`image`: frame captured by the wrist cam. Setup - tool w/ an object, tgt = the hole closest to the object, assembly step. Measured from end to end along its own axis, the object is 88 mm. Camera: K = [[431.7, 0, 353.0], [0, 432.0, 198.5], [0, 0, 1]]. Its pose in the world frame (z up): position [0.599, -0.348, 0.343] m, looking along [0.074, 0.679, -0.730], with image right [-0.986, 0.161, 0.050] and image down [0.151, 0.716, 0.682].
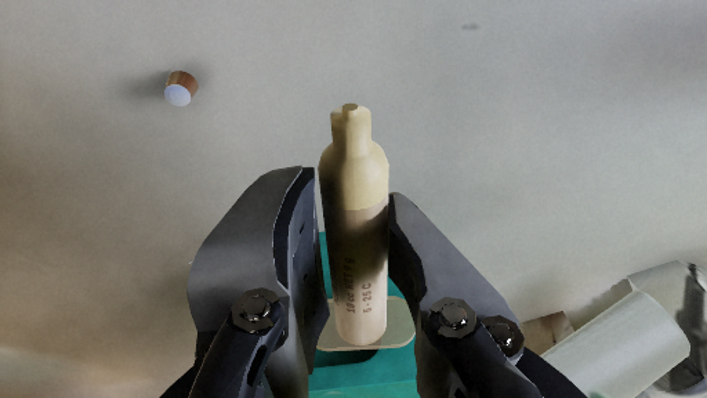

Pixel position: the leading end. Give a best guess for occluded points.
(361, 324)
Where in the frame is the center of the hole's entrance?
(325, 336)
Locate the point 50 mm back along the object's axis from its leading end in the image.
(356, 224)
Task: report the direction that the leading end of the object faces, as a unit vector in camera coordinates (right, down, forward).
[0.04, 0.76, 0.65]
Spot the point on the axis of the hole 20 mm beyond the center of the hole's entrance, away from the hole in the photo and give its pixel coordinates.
(313, 307)
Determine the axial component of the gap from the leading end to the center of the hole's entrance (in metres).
0.0055 m
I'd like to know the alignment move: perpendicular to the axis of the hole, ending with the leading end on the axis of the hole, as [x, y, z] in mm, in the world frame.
[14.5, 0.0, 0.0]
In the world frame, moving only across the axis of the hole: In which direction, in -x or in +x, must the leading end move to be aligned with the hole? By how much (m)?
+x, 0.0145 m
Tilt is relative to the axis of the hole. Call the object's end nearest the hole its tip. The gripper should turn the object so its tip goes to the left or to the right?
So the tip goes to the right.
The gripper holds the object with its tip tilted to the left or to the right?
The tip is tilted to the left.
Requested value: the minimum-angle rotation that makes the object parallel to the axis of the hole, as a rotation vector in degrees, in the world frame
[-3, 0, 7]
